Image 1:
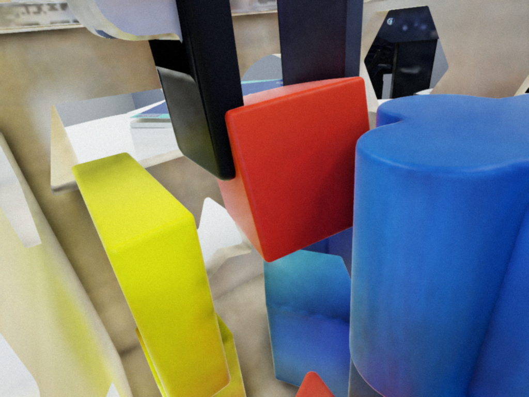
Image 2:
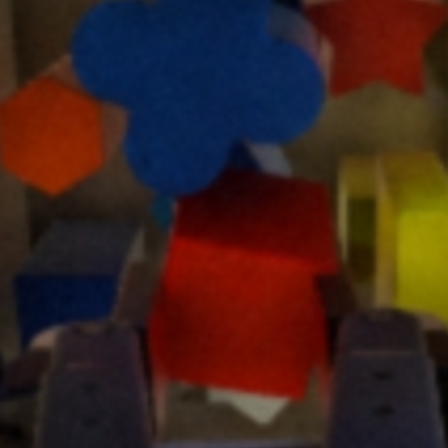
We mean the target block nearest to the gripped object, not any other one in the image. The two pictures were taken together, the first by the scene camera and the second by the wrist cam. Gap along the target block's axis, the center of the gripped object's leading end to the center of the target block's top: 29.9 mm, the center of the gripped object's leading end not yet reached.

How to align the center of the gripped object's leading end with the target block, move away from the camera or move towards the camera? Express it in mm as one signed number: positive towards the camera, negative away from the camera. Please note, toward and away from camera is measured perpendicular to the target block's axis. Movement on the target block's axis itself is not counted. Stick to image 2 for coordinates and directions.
-6.0

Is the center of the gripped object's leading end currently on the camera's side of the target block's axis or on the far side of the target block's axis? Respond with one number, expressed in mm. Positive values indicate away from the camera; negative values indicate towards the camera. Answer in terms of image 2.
-6.0

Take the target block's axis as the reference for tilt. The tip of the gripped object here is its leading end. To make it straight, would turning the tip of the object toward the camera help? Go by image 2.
No

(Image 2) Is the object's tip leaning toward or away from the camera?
It's leaning toward the camera.

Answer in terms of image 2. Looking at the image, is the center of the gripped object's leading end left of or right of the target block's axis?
Right

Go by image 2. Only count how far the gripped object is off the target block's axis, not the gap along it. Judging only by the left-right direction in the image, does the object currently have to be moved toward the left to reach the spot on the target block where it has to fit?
Yes

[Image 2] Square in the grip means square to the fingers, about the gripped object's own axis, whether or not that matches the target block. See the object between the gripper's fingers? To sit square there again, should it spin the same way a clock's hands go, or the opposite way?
It should spin the opposite way to a clock's hands, by 13°.

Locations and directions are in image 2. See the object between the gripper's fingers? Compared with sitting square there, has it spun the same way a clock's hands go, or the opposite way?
It has spun the same way as a clock's hands, by 13°.

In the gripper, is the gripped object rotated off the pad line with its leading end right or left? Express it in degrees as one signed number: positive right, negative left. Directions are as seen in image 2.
0
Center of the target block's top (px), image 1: [304, 277]
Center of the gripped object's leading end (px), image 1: [294, 214]
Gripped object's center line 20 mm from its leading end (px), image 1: [281, 141]
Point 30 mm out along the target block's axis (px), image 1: [302, 198]
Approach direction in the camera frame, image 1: [0.09, 0.87, 0.49]
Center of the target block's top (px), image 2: [220, 213]
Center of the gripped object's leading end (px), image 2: [242, 236]
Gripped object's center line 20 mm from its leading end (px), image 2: [243, 283]
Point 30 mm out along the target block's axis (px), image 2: [210, 258]
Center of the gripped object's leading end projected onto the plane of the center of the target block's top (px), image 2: [248, 194]
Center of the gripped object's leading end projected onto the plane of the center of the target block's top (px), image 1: [299, 295]

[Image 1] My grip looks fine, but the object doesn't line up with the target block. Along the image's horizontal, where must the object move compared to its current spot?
To the right of it.

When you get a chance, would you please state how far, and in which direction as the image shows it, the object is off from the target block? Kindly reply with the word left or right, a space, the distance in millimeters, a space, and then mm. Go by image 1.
left 2.1 mm

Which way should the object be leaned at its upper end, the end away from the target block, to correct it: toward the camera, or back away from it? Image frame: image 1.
Toward the camera

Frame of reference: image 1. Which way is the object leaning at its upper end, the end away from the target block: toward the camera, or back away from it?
Back away from it
